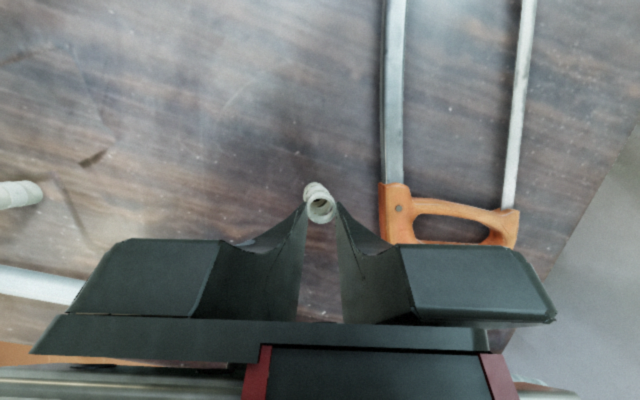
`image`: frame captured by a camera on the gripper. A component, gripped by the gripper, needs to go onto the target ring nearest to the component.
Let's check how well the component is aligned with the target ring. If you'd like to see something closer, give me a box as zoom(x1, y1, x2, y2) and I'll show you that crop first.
zoom(270, 160, 370, 260)
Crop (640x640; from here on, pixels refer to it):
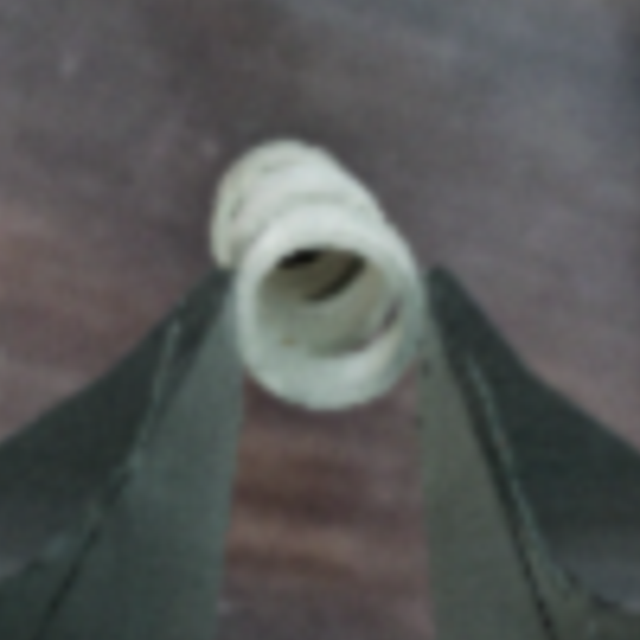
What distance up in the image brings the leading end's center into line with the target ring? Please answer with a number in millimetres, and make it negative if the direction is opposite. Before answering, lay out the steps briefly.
Leading end at (328, 290), target ring at (311, 276)
Gap along the axis ≈ 5.0 mm
Pushed straight on, it lands at (326, 279)
Its miss has a component of 2.9 px down in the image
Scale that way ≈ 8.01 px/mm
Offset = 2.9 / 8.01 = 0.4 mm
=> 0.4
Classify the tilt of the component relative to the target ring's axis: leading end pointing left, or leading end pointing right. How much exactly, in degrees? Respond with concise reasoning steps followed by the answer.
Leading end at (328, 290)
10 mm back along its center line: (326, 319)
If it were straight, that would be at (334, 313)
The difference has a component of 8.3 px left
At about 9.08 px/mm, that's 8.3 / 9.08 = 0.9 mm
Its tail end leans asin(0.9 / 10) = 5° that way, so its leading end points right
=> 5° right
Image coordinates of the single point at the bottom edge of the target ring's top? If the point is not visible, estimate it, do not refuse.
(312, 360)
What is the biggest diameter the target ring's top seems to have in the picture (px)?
175
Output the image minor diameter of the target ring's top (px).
167
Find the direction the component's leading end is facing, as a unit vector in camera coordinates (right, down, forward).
[0.04, -0.30, 0.95]
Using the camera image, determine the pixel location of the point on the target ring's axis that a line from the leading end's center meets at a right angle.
(314, 287)
